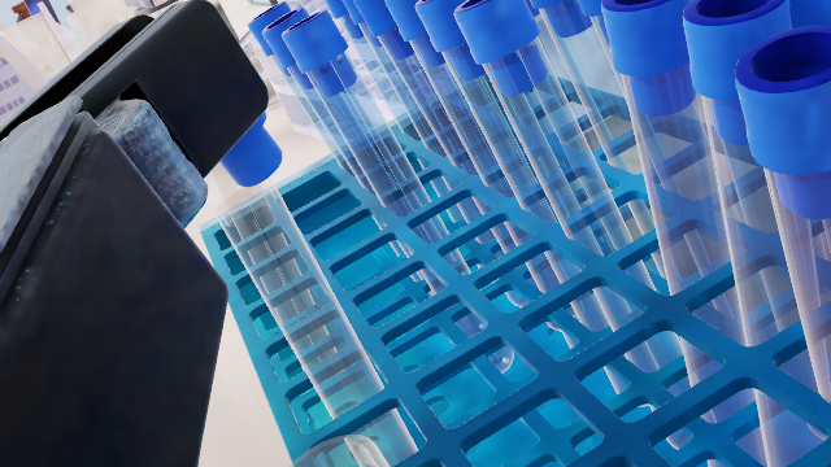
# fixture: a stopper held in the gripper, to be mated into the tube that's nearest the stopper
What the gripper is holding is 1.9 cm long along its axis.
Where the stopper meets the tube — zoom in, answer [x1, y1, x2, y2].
[180, 100, 340, 260]
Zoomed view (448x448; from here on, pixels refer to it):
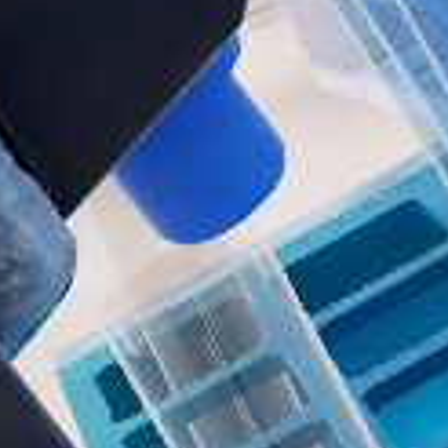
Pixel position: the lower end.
(228, 197)
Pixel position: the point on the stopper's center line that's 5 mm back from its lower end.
(182, 139)
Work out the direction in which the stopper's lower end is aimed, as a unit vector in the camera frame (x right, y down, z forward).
[0.50, 0.70, 0.51]
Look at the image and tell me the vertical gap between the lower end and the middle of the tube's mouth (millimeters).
2 mm
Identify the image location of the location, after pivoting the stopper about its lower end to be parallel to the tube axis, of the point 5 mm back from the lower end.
(191, 130)
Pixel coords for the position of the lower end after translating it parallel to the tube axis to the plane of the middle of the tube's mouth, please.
(245, 228)
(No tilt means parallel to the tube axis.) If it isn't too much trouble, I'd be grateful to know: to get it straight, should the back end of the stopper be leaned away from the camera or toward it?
Away
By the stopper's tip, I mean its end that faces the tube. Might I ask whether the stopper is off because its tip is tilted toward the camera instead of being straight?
No
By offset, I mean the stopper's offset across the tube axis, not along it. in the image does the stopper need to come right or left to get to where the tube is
left
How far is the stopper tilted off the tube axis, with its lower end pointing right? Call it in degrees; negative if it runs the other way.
9
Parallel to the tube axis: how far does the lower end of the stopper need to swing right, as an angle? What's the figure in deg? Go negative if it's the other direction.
-9
